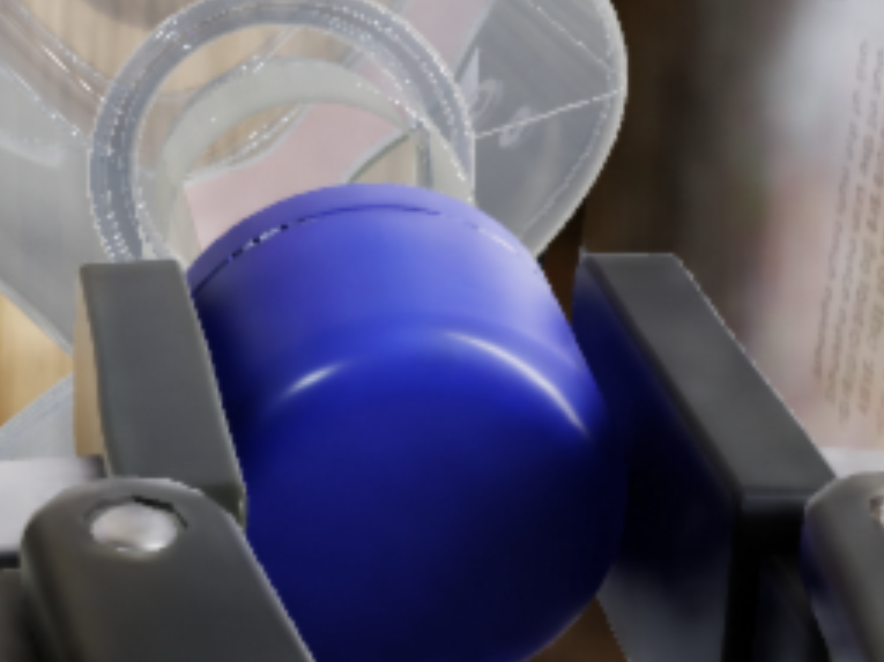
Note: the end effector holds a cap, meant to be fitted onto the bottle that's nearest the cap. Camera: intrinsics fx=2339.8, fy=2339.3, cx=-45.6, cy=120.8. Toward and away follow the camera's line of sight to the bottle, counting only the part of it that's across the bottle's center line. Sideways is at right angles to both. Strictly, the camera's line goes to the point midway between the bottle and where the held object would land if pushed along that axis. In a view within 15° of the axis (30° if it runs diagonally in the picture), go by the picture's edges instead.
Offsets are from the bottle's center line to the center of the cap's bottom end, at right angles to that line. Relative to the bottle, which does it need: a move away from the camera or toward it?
toward
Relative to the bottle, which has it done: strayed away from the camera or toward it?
away
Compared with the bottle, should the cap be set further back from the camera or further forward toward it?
Further forward
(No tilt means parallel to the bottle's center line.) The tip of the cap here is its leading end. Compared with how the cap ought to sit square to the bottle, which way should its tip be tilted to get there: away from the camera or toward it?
Away from the camera
